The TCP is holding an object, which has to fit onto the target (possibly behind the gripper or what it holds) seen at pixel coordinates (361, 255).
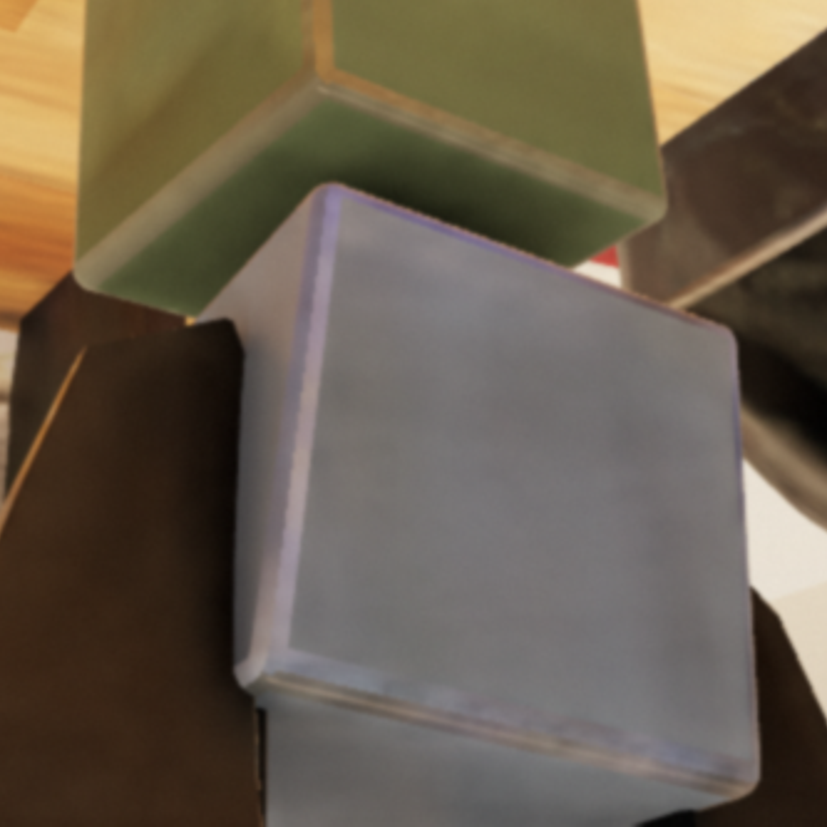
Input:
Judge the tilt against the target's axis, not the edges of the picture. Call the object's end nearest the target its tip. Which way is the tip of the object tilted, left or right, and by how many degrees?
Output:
Right, 4 degrees

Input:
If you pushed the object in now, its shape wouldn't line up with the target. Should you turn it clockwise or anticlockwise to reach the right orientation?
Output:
Turn it clockwise.

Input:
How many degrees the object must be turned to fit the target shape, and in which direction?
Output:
9° clockwise

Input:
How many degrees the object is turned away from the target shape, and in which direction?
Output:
9° counterclockwise

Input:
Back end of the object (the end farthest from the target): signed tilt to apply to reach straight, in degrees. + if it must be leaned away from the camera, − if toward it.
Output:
7°

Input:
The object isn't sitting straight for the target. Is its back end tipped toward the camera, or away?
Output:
Toward

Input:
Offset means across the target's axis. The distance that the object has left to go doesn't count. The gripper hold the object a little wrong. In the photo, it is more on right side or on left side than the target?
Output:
Right side
